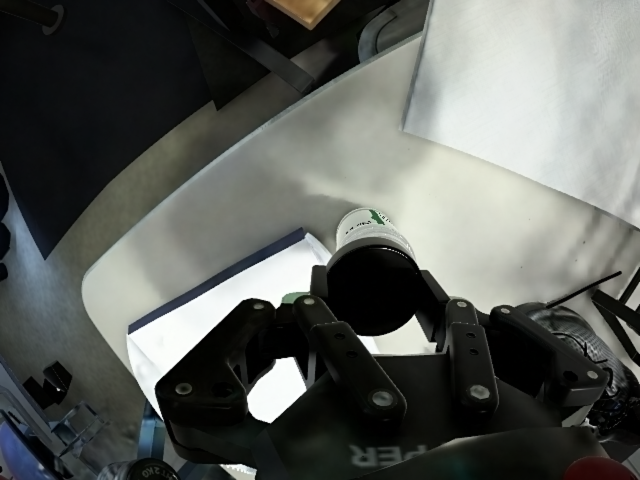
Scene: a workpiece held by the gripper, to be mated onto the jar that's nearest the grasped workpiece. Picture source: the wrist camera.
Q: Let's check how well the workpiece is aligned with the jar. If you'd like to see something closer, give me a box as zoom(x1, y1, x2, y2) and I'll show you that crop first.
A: zoom(290, 190, 460, 360)
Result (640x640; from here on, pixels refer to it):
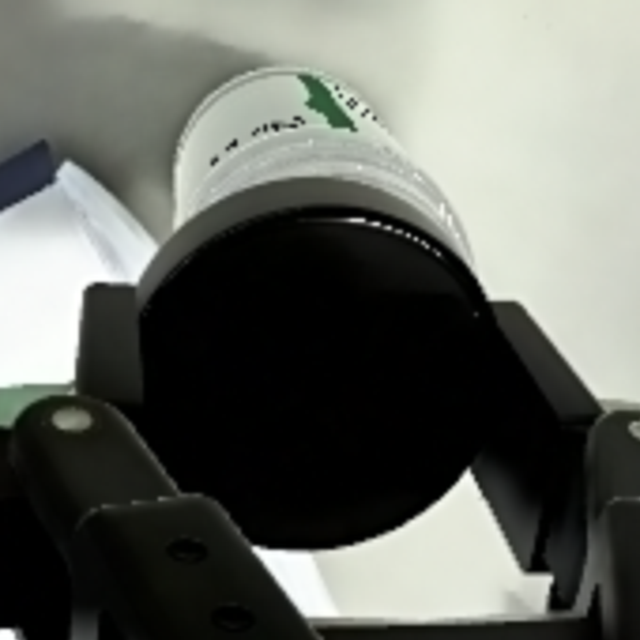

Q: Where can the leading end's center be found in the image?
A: (304, 350)

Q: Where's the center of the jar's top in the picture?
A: (334, 321)

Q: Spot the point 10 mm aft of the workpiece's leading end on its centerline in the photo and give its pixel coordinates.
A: (313, 383)

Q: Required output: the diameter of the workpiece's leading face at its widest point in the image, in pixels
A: 363

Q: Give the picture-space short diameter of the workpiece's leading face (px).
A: 326

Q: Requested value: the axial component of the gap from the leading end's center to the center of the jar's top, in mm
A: 9

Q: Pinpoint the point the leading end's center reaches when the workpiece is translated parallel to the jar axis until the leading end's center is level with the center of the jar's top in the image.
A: (299, 328)

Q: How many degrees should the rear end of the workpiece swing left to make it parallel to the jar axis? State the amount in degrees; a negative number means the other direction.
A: 0.7

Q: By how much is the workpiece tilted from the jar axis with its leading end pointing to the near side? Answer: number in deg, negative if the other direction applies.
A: 4.6

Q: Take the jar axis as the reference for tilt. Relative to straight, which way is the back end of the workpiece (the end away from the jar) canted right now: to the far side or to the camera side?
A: Far side
